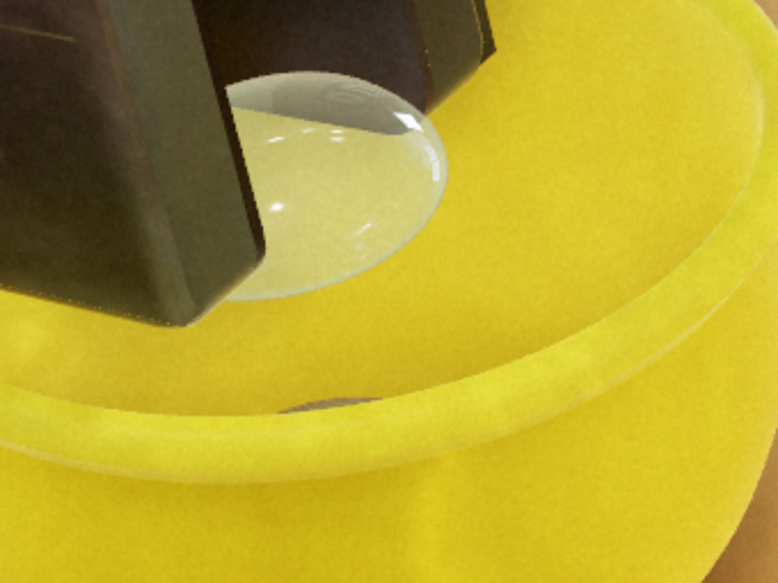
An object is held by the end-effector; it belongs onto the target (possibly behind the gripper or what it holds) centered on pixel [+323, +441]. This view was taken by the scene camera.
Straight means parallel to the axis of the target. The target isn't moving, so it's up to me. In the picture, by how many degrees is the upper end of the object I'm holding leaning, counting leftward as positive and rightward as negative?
3°

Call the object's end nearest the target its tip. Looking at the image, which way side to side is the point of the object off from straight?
Right

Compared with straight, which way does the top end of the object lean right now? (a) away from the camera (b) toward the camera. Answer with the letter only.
a

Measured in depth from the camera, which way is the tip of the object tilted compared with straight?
Toward the camera
